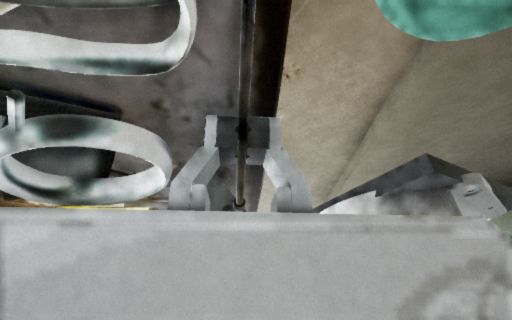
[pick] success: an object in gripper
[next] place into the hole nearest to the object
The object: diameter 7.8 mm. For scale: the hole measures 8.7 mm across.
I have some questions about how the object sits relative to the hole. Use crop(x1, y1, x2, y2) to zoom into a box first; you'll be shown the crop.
crop(200, 140, 300, 240)
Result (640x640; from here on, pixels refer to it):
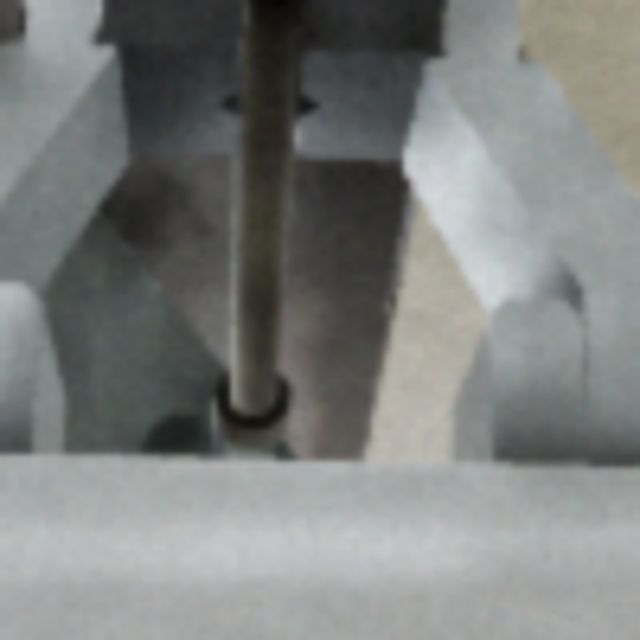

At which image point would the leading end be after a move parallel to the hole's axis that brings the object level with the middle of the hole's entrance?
(251, 423)

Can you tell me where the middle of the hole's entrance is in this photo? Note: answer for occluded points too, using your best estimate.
(183, 453)

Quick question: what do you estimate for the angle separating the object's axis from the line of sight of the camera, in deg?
30°

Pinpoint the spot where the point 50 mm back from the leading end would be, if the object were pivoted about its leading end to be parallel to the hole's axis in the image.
(267, 191)

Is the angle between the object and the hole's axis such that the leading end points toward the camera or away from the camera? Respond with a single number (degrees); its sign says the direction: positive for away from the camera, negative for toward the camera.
-9

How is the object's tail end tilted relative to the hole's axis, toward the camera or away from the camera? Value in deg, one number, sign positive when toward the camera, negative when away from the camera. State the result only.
-9

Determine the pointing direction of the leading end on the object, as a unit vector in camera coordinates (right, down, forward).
[-0.07, 0.62, 0.78]

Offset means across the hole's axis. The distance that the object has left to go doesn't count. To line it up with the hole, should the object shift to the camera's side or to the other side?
the camera's side

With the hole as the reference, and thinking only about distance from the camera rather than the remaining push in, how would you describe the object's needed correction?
Closer to the camera

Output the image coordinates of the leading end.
(252, 416)

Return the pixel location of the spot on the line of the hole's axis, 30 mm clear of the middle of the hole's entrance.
(181, 337)

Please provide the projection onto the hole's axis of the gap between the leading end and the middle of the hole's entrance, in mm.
2.1 mm
